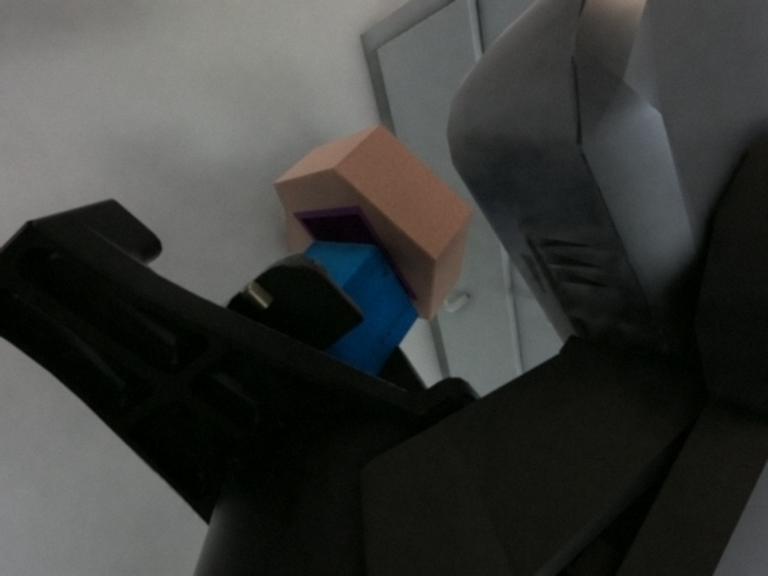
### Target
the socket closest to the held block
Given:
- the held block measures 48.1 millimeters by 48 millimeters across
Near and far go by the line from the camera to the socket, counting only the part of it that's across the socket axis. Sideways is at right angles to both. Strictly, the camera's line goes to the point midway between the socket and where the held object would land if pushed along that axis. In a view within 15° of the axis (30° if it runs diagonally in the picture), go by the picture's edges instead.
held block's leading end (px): x=366, y=277
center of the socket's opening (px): x=353, y=255
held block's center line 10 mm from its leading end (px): x=355, y=291
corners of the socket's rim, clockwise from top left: x=300, y=218, x=358, y=213, x=410, y=294, x=350, y=283
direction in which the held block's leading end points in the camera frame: [0.55, -0.72, 0.41]
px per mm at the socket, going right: 2.0
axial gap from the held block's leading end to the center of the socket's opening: 3.1 mm
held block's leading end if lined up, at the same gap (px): x=350, y=259
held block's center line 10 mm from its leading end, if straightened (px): x=354, y=291
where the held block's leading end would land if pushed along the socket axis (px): x=370, y=272
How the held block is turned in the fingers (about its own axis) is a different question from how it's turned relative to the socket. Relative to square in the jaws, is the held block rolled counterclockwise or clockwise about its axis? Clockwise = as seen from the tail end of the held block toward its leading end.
clockwise
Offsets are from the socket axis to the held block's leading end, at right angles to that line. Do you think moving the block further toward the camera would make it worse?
No
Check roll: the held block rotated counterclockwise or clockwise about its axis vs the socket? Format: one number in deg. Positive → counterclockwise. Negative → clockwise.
-3
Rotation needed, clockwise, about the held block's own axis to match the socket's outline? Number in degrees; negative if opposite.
-3
